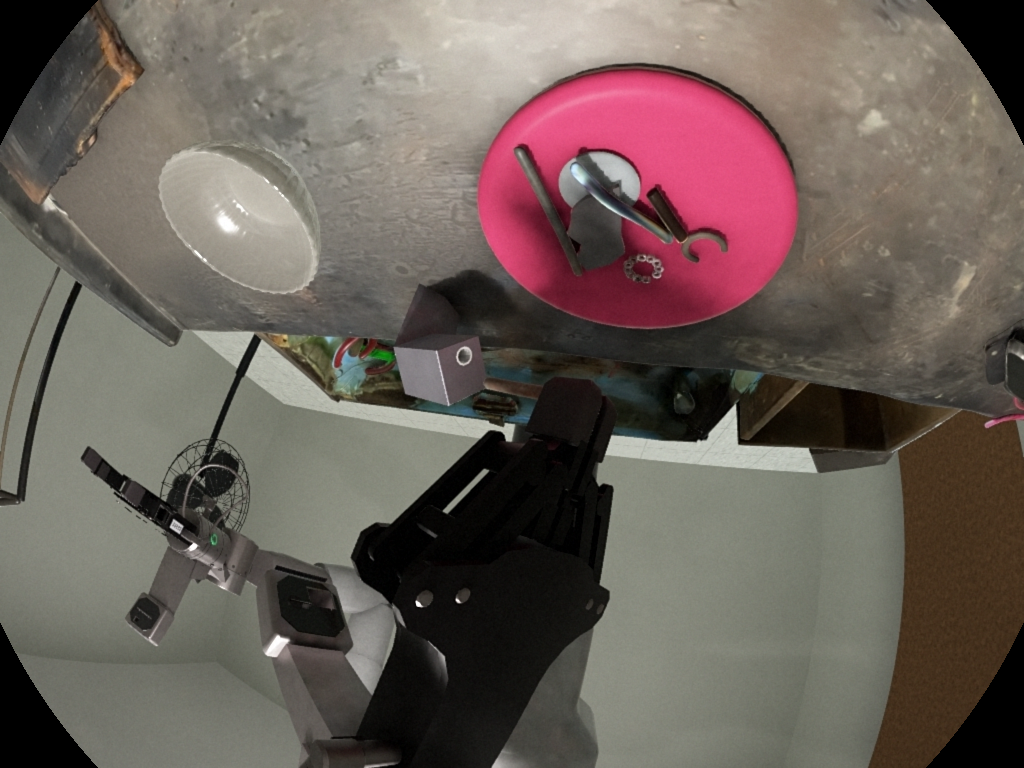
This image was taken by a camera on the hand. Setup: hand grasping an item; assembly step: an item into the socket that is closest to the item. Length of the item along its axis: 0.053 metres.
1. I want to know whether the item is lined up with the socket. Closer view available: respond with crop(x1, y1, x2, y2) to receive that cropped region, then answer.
crop(430, 320, 570, 460)
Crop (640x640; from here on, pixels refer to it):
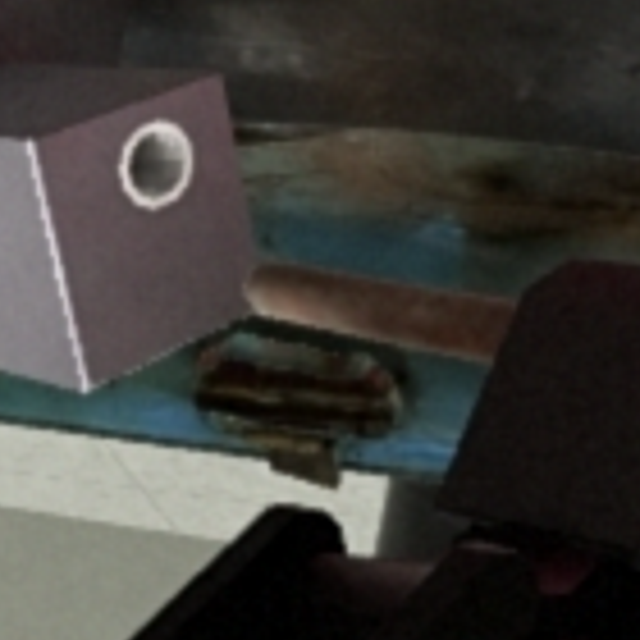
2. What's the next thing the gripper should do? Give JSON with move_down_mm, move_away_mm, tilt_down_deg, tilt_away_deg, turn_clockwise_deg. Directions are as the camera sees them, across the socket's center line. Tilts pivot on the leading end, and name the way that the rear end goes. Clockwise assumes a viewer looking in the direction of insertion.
{"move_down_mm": -9.5, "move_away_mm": 0.7, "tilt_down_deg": 0, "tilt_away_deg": 0, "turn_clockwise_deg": 0}
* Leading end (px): (254, 284)
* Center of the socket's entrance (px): (157, 164)
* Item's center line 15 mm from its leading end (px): (375, 305)
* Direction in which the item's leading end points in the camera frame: [-0.70, -0.12, 0.70]
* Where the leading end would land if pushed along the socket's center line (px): (137, 264)
